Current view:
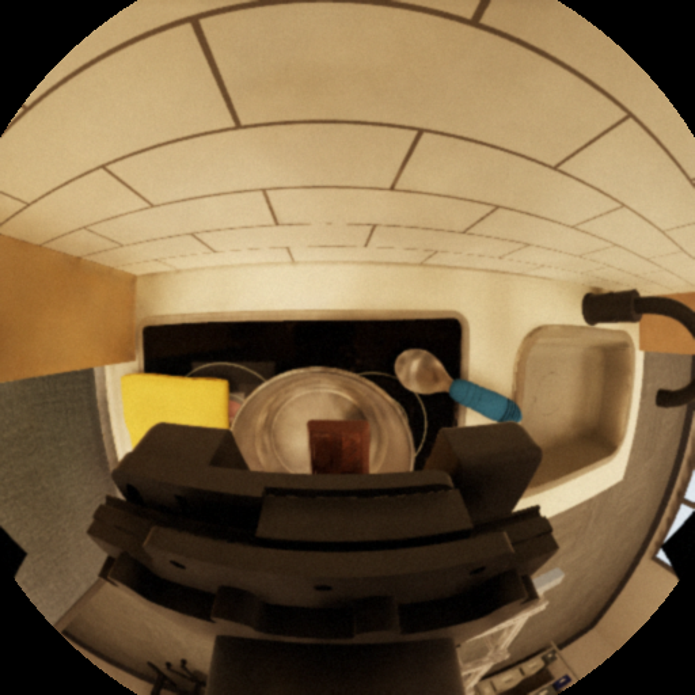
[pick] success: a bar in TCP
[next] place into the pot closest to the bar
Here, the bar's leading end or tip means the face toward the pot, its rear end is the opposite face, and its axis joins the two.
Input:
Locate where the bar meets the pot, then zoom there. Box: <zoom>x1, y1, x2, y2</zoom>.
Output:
<zoom>120, 170, 530, 580</zoom>
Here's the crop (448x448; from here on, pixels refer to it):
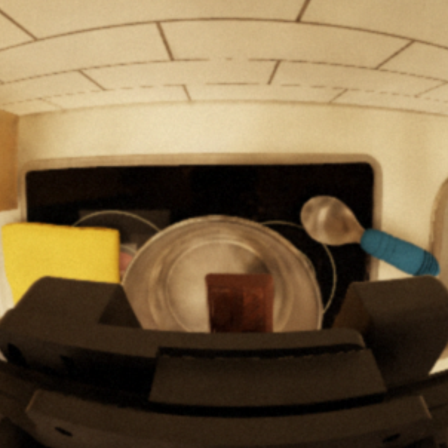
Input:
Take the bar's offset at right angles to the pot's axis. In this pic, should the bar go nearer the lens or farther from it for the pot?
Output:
Nearer
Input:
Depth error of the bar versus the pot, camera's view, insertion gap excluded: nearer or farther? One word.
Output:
farther
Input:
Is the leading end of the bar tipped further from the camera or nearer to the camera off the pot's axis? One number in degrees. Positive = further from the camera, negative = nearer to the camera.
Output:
-2
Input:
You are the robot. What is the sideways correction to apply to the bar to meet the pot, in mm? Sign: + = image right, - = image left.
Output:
-11.2 mm
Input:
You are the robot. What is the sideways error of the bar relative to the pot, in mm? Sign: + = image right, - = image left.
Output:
+11.2 mm
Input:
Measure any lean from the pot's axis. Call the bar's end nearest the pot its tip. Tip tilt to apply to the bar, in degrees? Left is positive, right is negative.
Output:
+8°
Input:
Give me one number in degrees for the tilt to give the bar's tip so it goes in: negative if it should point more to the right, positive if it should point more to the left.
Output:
+8°
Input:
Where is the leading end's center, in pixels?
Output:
(240, 334)
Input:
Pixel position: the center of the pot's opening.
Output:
(219, 323)
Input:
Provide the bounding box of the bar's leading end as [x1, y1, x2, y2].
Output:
[204, 272, 273, 384]
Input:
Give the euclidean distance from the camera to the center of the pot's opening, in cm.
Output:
17.4 cm
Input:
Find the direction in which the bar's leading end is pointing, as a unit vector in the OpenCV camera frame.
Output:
[0.07, -0.08, 0.99]
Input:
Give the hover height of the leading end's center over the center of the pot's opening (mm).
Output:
7.9
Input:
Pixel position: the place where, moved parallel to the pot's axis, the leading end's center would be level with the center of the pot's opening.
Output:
(240, 327)
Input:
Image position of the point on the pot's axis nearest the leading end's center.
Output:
(219, 329)
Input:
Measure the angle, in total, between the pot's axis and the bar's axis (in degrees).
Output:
9
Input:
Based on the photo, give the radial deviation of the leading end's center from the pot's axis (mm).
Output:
11.7
